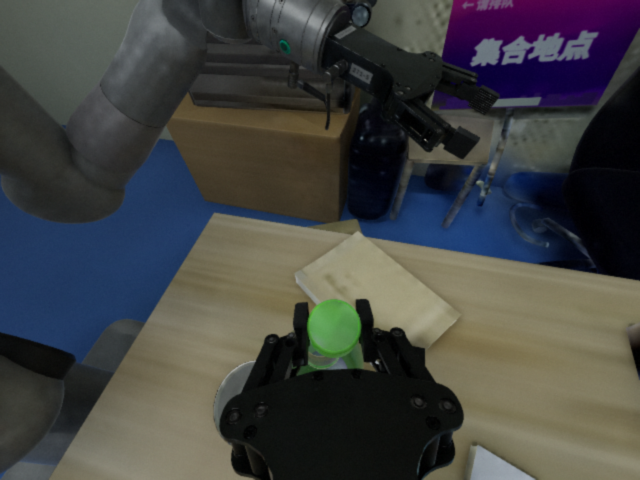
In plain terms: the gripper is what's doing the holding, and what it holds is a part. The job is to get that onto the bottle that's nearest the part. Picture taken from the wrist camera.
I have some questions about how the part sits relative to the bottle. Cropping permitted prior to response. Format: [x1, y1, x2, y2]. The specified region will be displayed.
[280, 310, 390, 420]
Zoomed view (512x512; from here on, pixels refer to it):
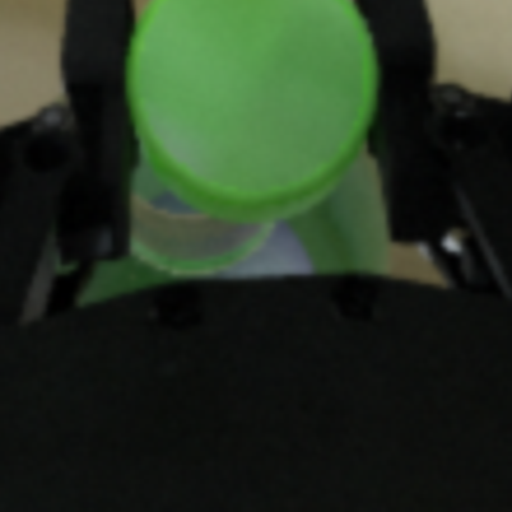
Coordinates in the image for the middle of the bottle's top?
(191, 128)
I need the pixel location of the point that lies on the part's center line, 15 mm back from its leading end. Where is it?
(248, 72)
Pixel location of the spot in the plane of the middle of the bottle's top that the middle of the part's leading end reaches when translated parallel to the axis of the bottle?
(249, 109)
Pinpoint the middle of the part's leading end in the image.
(249, 97)
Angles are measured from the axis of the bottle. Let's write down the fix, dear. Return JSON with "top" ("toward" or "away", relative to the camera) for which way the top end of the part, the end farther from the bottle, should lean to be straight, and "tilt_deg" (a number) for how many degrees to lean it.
{"top": "away", "tilt_deg": 8}
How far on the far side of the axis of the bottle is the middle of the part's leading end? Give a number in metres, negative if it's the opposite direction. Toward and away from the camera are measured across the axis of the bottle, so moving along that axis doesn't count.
0.0019
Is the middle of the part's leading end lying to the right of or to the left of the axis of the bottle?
right
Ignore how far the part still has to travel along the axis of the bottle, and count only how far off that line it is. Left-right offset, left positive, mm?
-7.8 mm
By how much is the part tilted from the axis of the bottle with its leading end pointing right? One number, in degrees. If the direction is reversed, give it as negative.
1
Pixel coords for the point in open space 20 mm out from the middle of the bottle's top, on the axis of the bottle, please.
(184, 73)
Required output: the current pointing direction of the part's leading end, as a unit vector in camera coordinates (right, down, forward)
[0.05, 0.47, 0.88]
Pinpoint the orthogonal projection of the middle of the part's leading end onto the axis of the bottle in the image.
(189, 115)
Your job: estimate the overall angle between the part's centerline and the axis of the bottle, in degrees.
8 degrees
